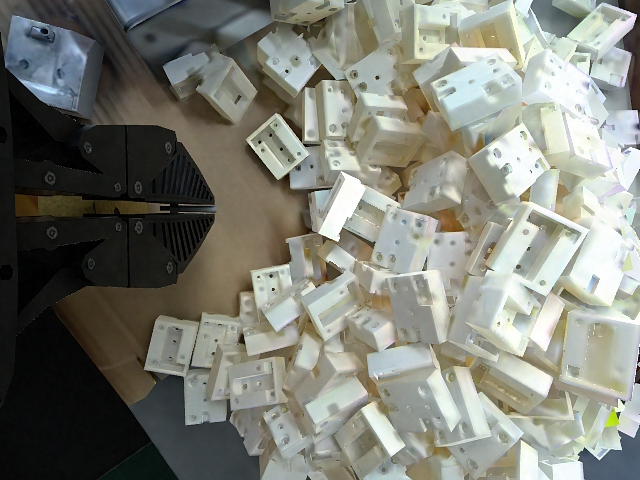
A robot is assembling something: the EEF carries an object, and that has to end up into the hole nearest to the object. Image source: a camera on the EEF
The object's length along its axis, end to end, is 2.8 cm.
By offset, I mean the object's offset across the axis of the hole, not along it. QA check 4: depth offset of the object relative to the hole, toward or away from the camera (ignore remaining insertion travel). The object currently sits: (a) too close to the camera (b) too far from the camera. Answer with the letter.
a
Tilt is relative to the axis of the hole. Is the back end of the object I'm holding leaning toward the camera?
No.
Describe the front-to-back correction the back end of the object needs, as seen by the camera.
Leaning toward the camera
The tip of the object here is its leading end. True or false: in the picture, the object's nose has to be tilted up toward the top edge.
False
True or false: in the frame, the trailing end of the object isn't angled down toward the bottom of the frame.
False
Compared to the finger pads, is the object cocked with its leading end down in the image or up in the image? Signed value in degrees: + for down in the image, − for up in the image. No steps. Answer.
-0.6
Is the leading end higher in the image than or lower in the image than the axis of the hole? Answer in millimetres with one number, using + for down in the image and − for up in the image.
-1
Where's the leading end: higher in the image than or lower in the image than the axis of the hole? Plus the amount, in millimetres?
Higher, 1 mm
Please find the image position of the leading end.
(160, 208)
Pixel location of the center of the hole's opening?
(117, 215)
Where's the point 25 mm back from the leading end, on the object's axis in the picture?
(210, 209)
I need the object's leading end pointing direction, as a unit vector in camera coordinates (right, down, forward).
[-0.96, -0.01, -0.29]
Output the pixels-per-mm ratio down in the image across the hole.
2.0
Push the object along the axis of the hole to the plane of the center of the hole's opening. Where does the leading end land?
(115, 214)
